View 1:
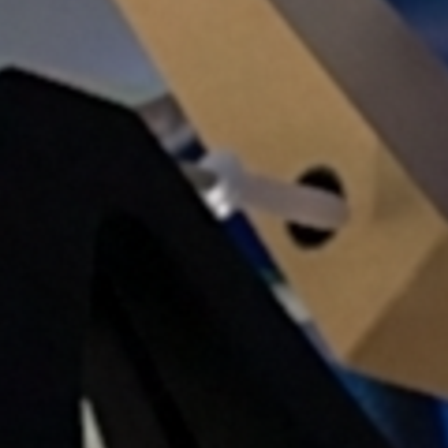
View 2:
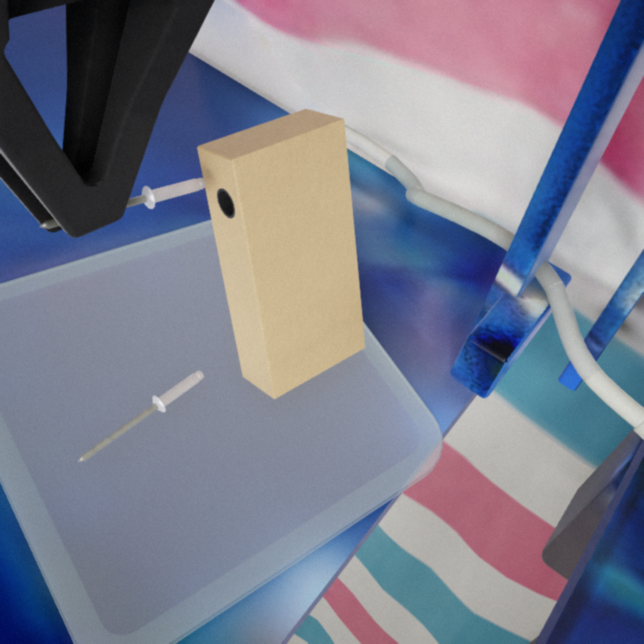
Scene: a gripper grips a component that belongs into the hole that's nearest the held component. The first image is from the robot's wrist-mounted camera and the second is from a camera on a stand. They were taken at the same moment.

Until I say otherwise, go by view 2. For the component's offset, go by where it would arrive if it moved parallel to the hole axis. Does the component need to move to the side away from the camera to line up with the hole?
No

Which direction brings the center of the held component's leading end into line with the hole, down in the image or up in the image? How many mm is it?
down, 7.3 mm

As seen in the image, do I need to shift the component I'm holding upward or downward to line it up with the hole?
downward

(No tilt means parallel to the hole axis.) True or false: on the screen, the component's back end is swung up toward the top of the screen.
True

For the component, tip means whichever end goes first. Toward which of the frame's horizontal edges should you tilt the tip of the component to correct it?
Toward the top edge

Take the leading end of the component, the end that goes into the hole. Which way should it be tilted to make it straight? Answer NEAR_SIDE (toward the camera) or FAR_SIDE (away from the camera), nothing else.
NEAR_SIDE

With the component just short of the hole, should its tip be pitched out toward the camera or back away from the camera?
Out toward the camera
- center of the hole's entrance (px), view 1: (314, 207)
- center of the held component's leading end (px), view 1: (343, 214)
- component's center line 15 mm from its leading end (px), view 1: (237, 188)
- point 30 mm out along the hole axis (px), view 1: (90, 123)
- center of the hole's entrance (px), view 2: (225, 203)
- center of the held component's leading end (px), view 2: (204, 182)
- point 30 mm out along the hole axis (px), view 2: (129, 241)
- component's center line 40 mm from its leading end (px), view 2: (66, 219)
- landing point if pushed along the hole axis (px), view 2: (214, 178)
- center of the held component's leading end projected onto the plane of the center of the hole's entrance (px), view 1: (365, 223)
